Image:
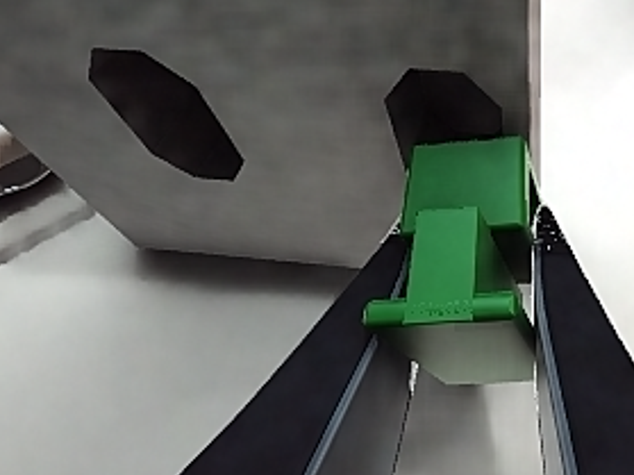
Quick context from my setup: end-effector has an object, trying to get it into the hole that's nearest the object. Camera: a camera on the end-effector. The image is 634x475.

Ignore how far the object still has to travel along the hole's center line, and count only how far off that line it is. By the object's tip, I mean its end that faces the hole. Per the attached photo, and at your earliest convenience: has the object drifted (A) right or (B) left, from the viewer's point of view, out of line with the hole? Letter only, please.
A
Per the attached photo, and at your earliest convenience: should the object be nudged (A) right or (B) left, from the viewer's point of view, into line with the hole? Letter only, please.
B
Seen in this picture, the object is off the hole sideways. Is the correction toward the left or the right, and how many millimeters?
Toward the left, 8.0 mm
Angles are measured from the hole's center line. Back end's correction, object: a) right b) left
b
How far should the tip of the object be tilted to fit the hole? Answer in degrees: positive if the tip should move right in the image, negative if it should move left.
+7°
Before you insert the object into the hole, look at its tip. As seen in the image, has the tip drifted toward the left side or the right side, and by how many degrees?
The left side, 7 degrees
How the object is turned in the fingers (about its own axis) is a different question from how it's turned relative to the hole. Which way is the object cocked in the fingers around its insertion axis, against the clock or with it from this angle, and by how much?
Against the clock, 8°
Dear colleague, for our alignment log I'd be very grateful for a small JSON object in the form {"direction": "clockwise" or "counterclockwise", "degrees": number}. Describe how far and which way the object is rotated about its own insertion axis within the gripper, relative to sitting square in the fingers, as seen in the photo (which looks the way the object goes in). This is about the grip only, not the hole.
{"direction": "counterclockwise", "degrees": 8}
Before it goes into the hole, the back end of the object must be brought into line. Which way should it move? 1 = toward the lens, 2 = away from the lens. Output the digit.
1
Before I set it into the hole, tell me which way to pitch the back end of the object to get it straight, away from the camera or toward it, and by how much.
Toward the camera by 4°
